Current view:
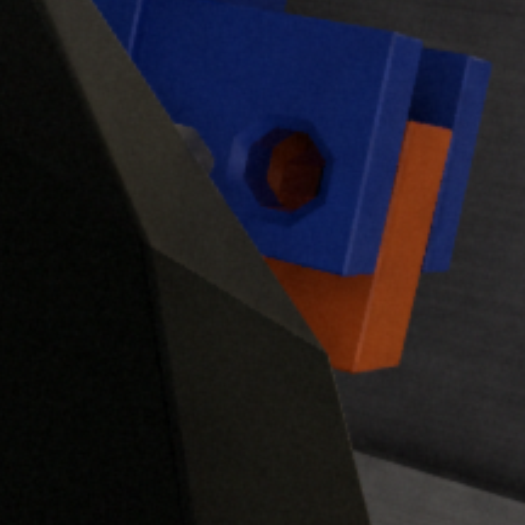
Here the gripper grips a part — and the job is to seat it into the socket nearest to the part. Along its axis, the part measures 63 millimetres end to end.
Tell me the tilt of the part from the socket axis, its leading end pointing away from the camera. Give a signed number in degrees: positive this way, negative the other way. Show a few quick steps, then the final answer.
If it were straight, the part would be seen about 24° from end-on
It's seen about 27° from end-on
Its back end leans 27 - 24 = 3° away from the camera, so its leading end points toward the camera
=> -3

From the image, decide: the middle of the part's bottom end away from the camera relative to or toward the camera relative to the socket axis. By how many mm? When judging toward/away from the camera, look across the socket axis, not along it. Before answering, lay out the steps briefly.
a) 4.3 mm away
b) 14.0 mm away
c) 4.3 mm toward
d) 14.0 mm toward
Leading end at [201, 162], socket at [279, 169]
Gap along the axis ≈ 7.4 mm
Pushed straight in, it lands at [234, 165]
Its miss has a component of 44.7 px away from the camera
Scale that way ≈ 10.37 px/mm
Offset = 44.7 / 10.37 = 4.3 mm
=> a

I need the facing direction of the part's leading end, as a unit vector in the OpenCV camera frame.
[0.60, 0.07, 0.80]

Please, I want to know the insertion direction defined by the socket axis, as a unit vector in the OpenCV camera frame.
[0.55, 0.06, 0.83]

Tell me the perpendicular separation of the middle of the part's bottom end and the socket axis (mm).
4.3
